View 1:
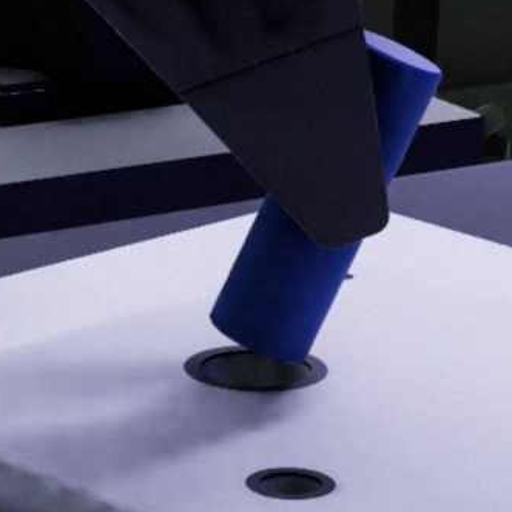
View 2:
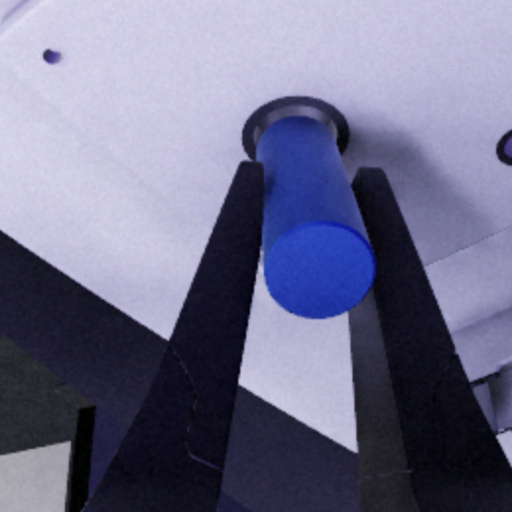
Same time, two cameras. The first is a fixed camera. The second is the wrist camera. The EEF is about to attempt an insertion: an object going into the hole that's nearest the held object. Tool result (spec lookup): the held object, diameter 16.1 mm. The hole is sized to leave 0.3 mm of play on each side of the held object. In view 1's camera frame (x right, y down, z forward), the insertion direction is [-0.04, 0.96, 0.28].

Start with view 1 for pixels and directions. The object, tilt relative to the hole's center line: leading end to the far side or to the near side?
Near side
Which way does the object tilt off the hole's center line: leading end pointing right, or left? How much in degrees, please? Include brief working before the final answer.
Leading end at (256, 339)
30 mm back along its center line: (340, 164)
If it were straight, that would be at (262, 148)
The difference has a component of 78.4 px right
At about 6.68 px/mm, that's 78.4 / 6.68 = 11.7 mm
Its tail end leans asin(11.7 / 30) = 23° that way, so its leading end points left
Answer: Left, 23°
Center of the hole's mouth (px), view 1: (255, 367)
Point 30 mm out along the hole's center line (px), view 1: (262, 177)
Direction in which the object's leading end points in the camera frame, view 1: [-0.43, 0.88, 0.20]
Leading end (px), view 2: (296, 153)
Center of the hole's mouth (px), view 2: (295, 137)
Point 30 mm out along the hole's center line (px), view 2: (304, 252)
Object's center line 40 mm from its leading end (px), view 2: (314, 244)
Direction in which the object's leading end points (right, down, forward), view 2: [-0.09, -0.40, 0.91]
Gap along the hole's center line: 4.5 mm
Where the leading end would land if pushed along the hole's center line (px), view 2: (295, 138)
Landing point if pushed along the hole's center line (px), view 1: (255, 367)
